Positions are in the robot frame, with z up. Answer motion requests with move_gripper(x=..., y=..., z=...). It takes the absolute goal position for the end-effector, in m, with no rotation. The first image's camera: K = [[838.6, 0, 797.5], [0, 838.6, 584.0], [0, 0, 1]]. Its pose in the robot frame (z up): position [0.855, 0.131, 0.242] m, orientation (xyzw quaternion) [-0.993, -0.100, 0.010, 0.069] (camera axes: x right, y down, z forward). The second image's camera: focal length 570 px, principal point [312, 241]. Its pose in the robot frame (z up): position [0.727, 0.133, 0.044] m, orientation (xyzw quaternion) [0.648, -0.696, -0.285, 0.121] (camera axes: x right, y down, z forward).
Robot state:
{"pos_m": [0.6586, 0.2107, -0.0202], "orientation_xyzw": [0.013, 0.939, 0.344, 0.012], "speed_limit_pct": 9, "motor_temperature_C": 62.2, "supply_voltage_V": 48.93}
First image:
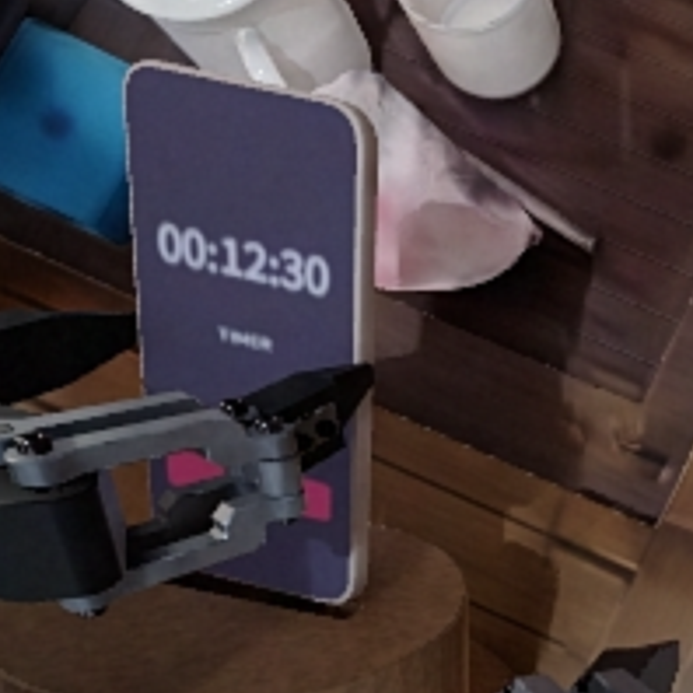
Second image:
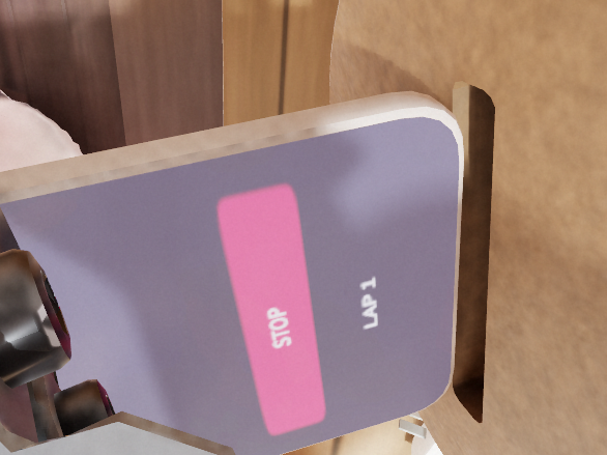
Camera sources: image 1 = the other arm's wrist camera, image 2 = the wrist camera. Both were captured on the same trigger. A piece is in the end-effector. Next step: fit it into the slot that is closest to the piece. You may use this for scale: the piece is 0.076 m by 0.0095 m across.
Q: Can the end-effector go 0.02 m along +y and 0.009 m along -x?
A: move_gripper(x=0.6496, y=0.2307, z=-0.0202)
